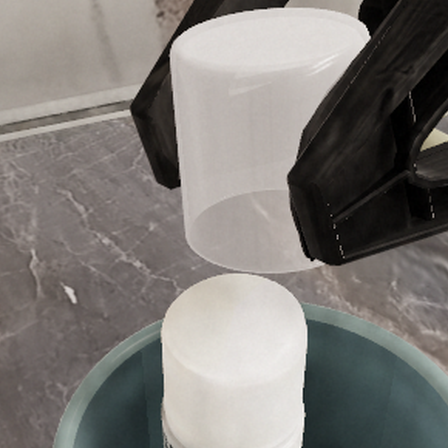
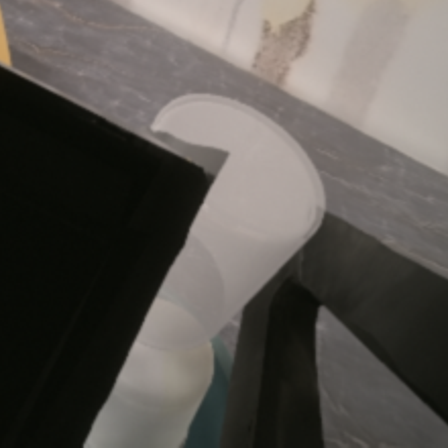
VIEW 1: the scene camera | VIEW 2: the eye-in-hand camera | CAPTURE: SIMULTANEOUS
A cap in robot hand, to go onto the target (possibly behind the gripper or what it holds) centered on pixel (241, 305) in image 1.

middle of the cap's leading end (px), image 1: (274, 227)
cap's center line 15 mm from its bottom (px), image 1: (271, 129)
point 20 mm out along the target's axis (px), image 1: (243, 207)
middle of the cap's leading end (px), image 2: (157, 273)
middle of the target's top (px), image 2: (157, 340)
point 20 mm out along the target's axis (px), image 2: (188, 261)
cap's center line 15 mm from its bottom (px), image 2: (200, 216)
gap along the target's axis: 18 mm
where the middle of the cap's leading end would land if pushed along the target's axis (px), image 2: (131, 342)
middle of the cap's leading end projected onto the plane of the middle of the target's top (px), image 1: (270, 313)
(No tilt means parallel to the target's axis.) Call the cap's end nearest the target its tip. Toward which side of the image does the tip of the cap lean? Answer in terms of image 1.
Right
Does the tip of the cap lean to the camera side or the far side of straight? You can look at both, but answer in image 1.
It leans to the camera side, by 12°.
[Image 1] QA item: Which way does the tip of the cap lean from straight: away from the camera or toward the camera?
The tip leans 12° toward the camera.
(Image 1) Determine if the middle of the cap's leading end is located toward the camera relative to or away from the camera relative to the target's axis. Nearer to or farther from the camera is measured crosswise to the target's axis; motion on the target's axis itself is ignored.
toward
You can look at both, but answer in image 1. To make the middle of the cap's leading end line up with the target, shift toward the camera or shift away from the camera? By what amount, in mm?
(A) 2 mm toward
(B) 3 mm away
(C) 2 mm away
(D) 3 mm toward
C
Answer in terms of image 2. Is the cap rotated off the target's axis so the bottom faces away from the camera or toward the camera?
away
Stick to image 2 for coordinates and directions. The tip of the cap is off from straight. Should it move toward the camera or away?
toward
